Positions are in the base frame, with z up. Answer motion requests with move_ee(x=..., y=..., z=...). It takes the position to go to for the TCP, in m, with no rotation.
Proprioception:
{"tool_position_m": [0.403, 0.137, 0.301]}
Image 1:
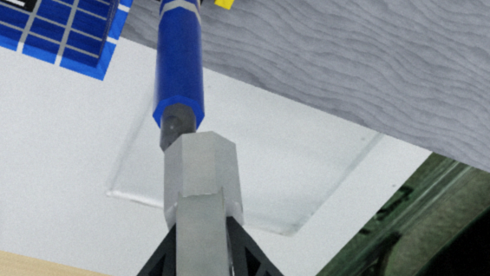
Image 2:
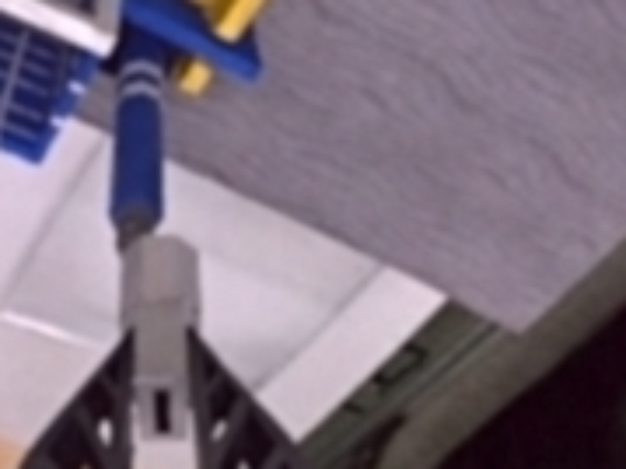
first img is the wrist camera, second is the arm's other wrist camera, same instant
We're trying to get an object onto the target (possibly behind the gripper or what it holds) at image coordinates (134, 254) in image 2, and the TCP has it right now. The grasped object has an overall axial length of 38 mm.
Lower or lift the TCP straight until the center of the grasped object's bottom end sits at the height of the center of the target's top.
move_ee(x=0.403, y=0.137, z=0.299)
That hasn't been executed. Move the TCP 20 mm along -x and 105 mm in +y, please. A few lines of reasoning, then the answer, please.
Now at [0.403, 0.137, 0.301]
Move by [-0.020, 0.105, 0.000]
x: 0.403 - 0.020 = 0.383
y: 0.137 + 0.105 = 0.242
z: 0.301 + 0.000 = 0.301
=> move_ee(x=0.383, y=0.242, z=0.301)
